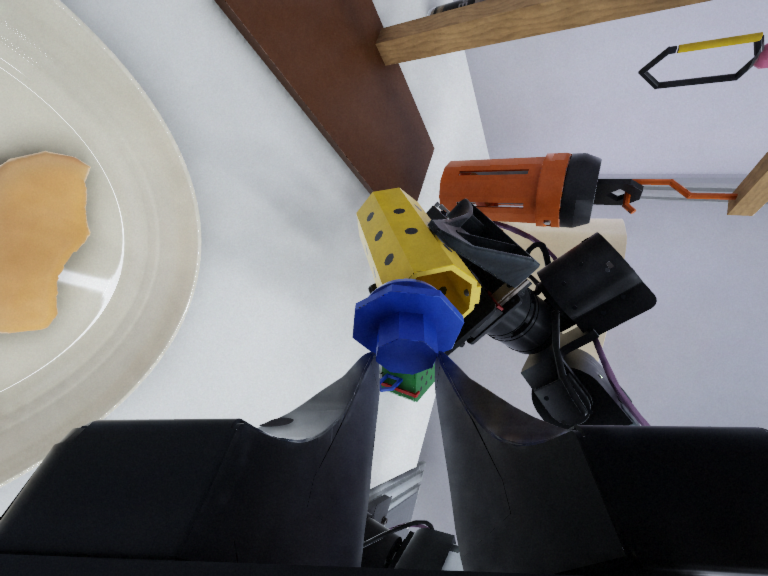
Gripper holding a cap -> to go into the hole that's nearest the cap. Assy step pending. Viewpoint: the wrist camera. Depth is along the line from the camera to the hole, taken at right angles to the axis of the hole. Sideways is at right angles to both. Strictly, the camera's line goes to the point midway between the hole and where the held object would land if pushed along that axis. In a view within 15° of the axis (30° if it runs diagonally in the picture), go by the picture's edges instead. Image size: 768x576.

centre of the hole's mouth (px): (433, 305)
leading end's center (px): (406, 305)
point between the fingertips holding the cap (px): (404, 345)
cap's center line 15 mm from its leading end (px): (406, 330)
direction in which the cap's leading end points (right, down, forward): [0.05, -0.69, 0.72]
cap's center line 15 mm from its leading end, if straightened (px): (415, 327)
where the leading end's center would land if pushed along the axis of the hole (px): (402, 297)
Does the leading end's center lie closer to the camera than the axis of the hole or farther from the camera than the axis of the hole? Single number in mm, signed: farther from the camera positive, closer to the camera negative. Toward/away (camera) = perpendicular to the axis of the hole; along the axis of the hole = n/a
-13.9
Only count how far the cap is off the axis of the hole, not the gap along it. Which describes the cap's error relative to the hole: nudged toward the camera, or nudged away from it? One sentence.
It's nudged toward the camera.
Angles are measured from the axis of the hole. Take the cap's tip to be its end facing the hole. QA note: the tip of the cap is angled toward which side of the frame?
Right
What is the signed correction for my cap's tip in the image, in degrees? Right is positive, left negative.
-16°
